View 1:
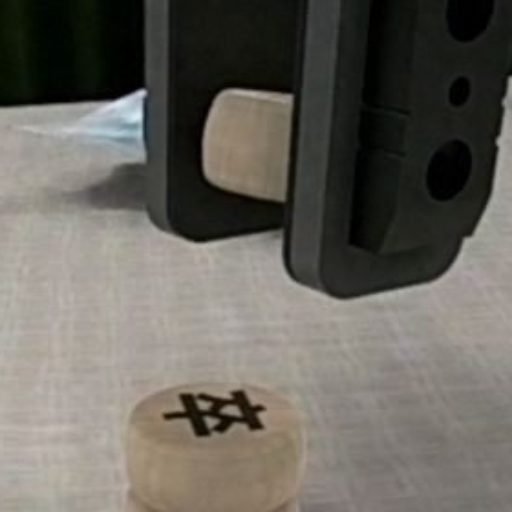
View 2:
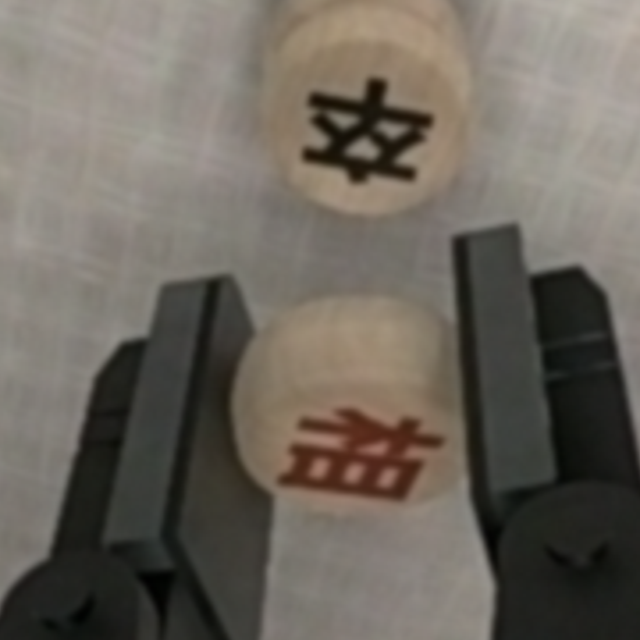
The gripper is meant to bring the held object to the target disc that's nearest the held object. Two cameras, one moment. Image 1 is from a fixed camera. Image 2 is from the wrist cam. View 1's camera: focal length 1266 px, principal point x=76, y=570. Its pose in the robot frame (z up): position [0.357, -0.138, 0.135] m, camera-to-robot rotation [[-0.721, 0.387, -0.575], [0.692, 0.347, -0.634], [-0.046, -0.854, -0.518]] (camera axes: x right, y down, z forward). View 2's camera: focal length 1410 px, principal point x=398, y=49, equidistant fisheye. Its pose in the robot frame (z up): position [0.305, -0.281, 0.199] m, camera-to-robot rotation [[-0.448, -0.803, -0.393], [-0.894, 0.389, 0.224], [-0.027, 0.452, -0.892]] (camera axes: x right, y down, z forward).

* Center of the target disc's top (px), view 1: x=214, y=412
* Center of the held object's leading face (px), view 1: x=295, y=193
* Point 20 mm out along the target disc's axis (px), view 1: x=216, y=265
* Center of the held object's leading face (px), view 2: x=358, y=365
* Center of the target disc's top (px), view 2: x=366, y=132
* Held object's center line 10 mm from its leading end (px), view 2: x=361, y=447
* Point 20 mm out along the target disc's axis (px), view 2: x=356, y=233
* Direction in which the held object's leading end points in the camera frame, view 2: [-0.04, -0.62, 0.79]
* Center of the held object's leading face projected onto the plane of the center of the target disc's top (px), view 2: x=370, y=212
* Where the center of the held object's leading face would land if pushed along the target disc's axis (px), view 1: x=286, y=398
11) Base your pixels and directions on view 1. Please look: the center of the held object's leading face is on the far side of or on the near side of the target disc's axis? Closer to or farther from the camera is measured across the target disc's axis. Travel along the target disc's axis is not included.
Far side
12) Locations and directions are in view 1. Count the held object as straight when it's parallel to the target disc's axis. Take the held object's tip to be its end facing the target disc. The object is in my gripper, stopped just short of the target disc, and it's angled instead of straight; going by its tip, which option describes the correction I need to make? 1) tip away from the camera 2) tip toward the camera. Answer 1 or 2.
1
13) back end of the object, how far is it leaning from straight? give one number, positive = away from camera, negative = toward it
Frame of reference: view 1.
+8°
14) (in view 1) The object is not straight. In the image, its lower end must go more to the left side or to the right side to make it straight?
right
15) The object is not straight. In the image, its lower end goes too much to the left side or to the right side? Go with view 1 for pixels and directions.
left
